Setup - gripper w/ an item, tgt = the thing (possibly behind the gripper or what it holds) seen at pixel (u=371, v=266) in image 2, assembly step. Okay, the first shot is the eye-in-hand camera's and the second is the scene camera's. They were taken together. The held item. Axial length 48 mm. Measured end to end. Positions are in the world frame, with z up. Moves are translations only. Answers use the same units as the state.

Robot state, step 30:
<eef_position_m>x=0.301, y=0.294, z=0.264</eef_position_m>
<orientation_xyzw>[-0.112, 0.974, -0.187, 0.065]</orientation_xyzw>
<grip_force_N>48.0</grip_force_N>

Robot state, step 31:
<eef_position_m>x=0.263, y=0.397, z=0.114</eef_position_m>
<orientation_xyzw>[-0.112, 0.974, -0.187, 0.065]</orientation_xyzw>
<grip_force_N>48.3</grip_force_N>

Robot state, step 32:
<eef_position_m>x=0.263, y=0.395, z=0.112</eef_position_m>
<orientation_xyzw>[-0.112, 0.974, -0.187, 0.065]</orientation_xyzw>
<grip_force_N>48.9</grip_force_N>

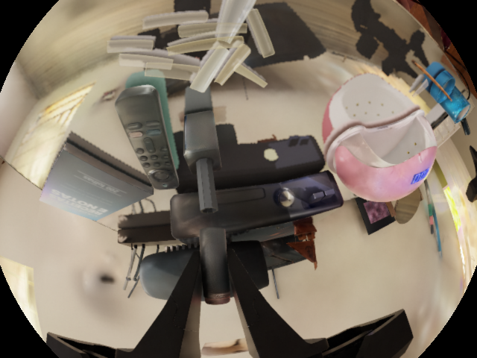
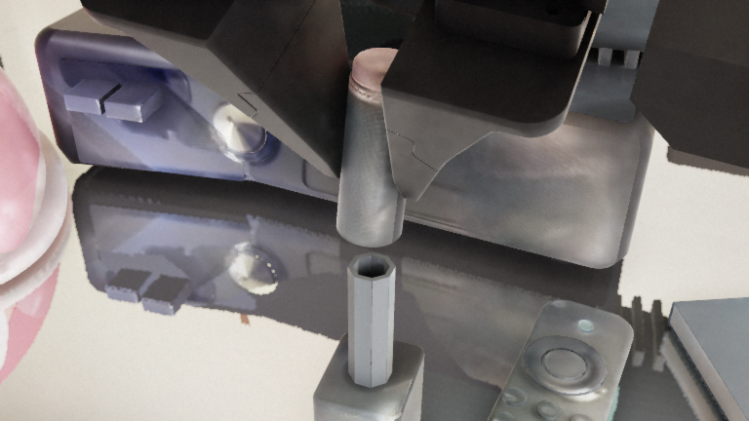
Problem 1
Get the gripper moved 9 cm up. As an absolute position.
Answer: x=0.263, y=0.395, z=0.202

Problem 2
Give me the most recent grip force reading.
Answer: 48.9 N
